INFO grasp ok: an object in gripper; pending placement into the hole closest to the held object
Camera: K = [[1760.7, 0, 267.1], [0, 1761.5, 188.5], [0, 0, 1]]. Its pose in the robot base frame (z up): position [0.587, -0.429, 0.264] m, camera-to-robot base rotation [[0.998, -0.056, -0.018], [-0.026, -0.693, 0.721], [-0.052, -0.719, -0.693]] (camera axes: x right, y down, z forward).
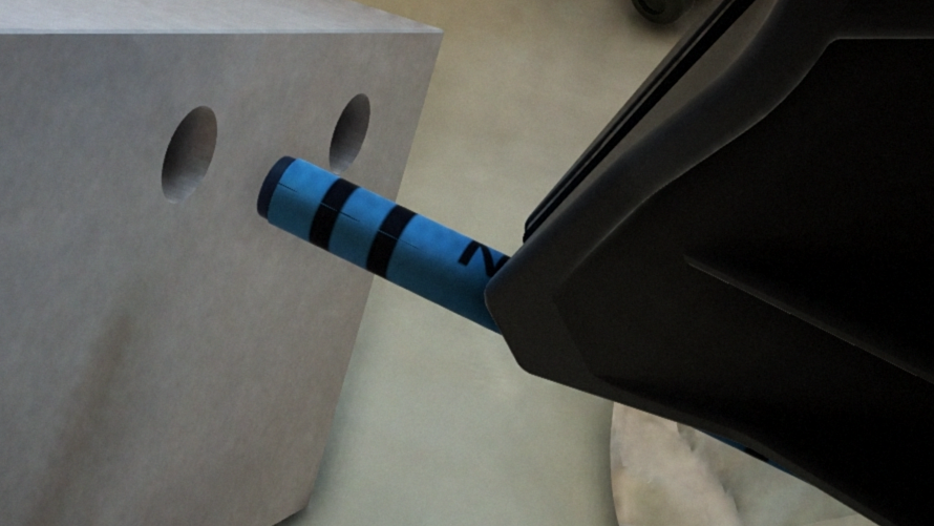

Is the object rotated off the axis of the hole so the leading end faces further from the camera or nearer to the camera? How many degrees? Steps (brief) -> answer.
Leading end at (271, 184)
20 mm back along its center line: (433, 261)
If it were straight, that would be at (434, 245)
The difference has a component of 6.6 px further from the camera
At about 2.89 px/mm, that's 6.6 / 2.89 = 2.3 mm
Its rear end leans asin(2.3 / 20) = 7° that way, so its leading end points nearer to the camera
Answer: 7° nearer

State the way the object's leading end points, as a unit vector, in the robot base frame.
[-0.84, 0.52, 0.14]

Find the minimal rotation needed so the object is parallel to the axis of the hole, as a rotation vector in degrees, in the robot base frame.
[-4, -7, -1]

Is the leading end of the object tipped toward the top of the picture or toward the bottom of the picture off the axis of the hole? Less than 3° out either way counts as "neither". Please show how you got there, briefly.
Leading end at (271, 184)
20 mm back along its center line: (433, 261)
If it were straight, that would be at (434, 245)
The difference has a component of 15.3 px toward the bottom of the picture
At about 9.41 px/mm, that's 15.3 / 9.41 = 1.6 mm
Its rear end leans asin(1.6 / 20) = 5° that way, so its leading end points toward the top of the picture
Answer: up

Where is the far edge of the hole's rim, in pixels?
(210, 162)

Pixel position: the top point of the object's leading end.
(285, 154)

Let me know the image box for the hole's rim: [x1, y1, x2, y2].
[161, 105, 217, 203]

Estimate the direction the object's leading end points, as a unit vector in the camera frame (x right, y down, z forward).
[-0.86, -0.41, 0.29]

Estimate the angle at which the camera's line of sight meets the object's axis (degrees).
73

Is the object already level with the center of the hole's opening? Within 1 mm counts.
no

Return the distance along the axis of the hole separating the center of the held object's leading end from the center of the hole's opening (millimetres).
10.8

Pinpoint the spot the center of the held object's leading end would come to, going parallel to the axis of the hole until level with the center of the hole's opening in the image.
(189, 153)

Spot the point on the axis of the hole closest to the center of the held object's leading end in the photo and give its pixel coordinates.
(272, 185)
